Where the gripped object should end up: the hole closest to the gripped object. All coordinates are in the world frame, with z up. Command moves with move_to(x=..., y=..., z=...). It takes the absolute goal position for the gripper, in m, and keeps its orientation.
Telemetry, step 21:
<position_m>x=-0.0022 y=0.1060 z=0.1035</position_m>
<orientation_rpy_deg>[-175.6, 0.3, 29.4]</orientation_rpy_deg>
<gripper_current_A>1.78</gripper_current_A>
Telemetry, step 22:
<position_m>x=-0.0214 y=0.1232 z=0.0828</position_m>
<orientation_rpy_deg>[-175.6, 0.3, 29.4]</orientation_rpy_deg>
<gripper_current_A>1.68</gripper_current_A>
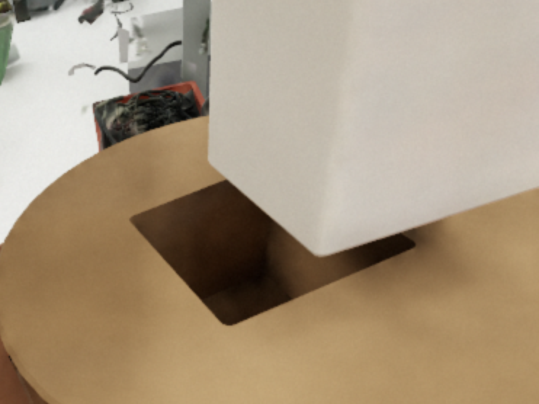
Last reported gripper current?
1.68 A

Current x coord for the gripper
-0.0214

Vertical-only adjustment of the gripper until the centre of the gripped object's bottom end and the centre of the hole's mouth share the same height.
move_to(x=-0.0214, y=0.1232, z=0.0708)
